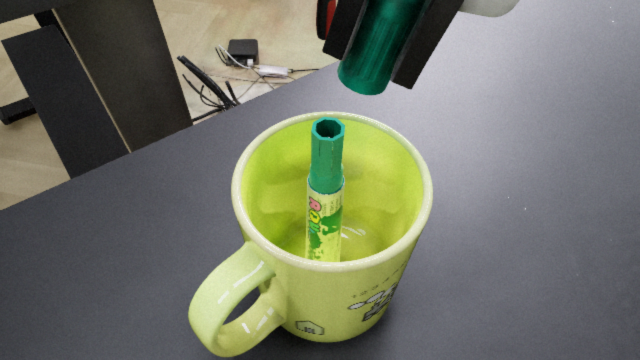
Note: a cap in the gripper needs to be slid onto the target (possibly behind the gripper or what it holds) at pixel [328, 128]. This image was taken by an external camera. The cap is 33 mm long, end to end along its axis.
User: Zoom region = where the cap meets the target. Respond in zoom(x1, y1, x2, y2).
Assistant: zoom(220, 0, 450, 230)
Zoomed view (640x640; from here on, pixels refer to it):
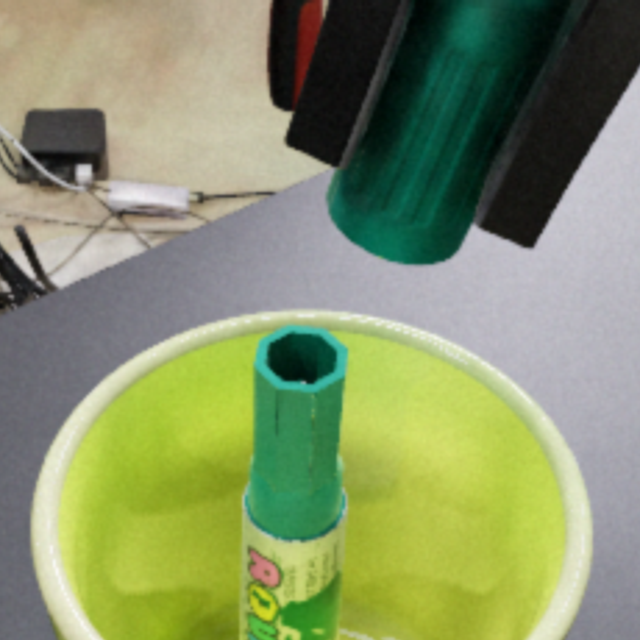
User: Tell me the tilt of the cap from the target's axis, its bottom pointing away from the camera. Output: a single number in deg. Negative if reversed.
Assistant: 2
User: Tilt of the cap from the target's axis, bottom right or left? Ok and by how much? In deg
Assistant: left, 14 degrees
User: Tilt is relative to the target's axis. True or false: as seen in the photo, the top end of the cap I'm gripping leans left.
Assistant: False
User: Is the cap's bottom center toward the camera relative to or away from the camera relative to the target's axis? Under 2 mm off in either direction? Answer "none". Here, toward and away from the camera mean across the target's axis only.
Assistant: none
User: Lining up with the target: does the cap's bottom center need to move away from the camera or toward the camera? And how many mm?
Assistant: toward, 1.3 mm
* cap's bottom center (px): (394, 215)
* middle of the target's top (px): (301, 357)
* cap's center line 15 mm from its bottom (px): (440, 107)
